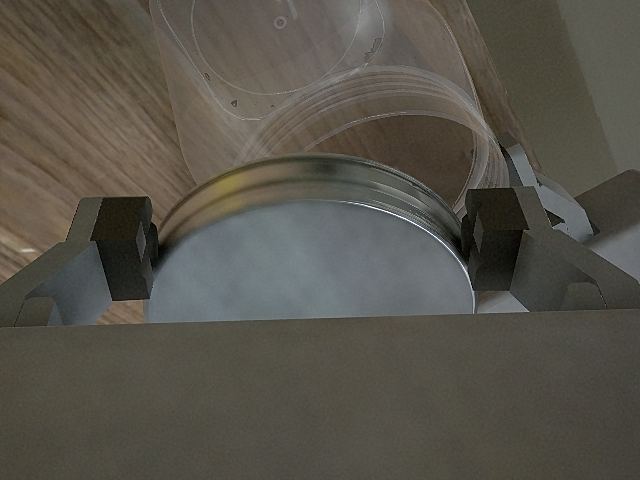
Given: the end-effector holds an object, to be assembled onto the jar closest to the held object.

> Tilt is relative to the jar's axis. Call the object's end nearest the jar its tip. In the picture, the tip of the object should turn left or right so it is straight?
left
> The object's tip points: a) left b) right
b
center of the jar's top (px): (381,228)
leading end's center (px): (310,279)
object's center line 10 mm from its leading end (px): (311,308)
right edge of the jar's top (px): (510,173)
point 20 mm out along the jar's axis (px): (406,279)
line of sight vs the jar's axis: 46°
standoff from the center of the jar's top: 10.6 mm
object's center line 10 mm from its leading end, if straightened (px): (320,306)
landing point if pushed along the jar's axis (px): (300,251)
